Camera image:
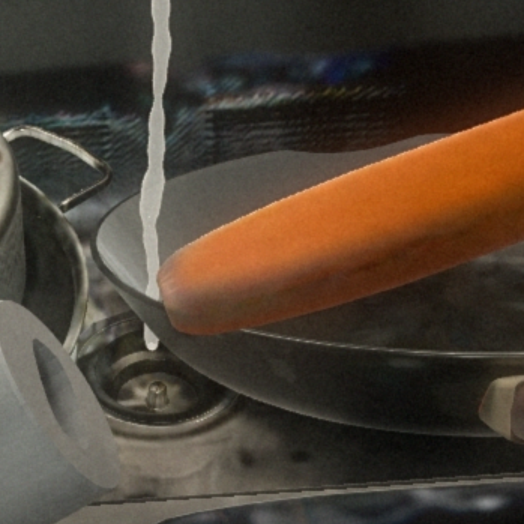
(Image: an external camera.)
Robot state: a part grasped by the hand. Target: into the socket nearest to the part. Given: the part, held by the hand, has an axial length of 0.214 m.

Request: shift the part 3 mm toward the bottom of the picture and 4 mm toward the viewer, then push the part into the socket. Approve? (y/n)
No. Tilt the part's back end 12° toward the top of the picture and 11° toward the viewer, pivoting on its leading end. Then make that move, and slide it straight in.
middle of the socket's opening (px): (60, 392)
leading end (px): (163, 303)
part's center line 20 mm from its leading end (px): (312, 248)
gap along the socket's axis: 17 mm
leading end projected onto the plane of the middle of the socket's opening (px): (55, 370)
